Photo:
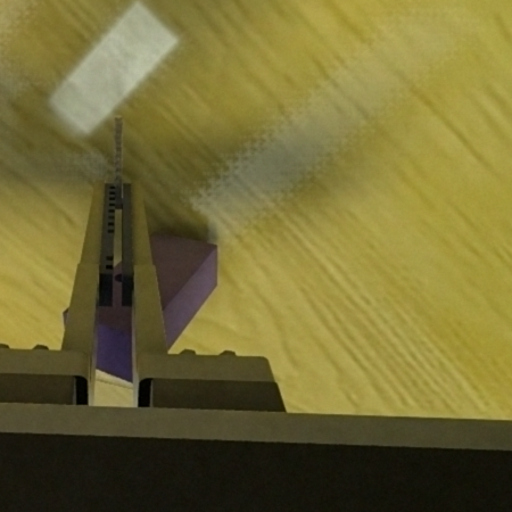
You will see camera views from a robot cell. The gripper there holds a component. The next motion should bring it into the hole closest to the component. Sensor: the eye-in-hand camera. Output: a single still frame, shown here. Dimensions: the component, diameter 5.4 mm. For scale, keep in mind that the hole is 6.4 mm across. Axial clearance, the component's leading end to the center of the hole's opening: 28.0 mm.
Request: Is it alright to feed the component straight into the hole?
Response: No. Tilt the component's rear end 4° to the left and 7° away from the viewer, pivoting on its leading end. Shift the component 3.5 mm toward the viewer. Then slide it straight in.
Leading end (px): (117, 207)
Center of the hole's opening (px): (122, 277)
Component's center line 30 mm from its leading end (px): (118, 132)
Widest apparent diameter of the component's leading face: 14 px
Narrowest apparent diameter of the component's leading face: 7 px
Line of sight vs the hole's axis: 59°
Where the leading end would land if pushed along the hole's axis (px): (121, 273)
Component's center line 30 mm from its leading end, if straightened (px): (112, 129)
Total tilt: 8°
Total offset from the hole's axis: 3.5 mm
